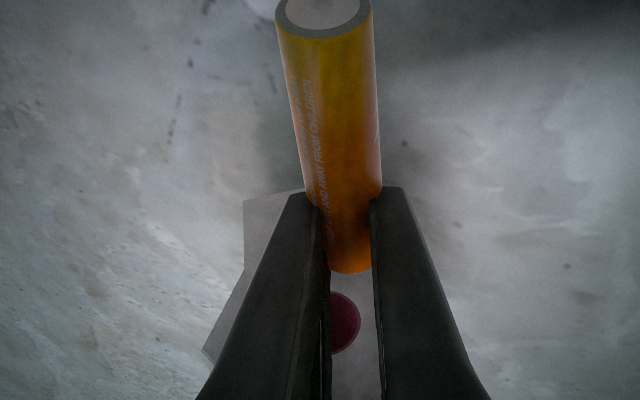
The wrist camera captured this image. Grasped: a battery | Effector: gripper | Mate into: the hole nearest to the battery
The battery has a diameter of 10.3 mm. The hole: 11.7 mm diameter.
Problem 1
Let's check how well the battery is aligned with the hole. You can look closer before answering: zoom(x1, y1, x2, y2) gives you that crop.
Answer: zoom(190, 30, 560, 400)
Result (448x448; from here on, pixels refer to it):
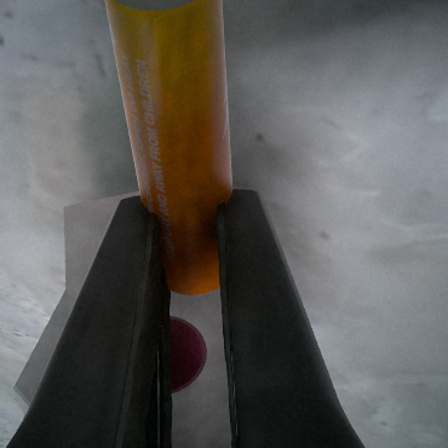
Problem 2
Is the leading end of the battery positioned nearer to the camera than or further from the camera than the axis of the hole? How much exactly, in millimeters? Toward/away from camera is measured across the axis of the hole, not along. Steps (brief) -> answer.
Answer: Leading end at (195, 268), hole at (158, 354)
Gap along the axis ≈ 12.0 mm
Pushed straight in, it lands at (202, 326)
Its miss has a component of 20.9 px further from the camera
Scale that way ≈ 6.18 px/mm
Offset = 20.9 / 6.18 = 3.4 mm
So: 3.4 mm further
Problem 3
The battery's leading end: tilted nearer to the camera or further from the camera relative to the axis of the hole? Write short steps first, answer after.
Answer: If it were straight, the battery would be seen about 40° from end-on
It's seen about 36° from end-on
Its tail end leans 40 - 36 = 4° nearer to the camera, so its leading end points further from the camera
So: further
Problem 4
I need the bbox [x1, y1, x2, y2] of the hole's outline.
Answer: [114, 318, 203, 392]
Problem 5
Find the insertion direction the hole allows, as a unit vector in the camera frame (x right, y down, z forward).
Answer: [0.11, 0.69, 0.71]
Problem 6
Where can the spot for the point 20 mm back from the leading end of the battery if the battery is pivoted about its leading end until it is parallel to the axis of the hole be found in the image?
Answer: (180, 150)
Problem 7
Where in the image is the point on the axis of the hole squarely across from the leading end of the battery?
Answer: (147, 297)
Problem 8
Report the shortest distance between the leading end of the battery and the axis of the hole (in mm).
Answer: 7.2
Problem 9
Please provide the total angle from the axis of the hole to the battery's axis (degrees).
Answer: 5
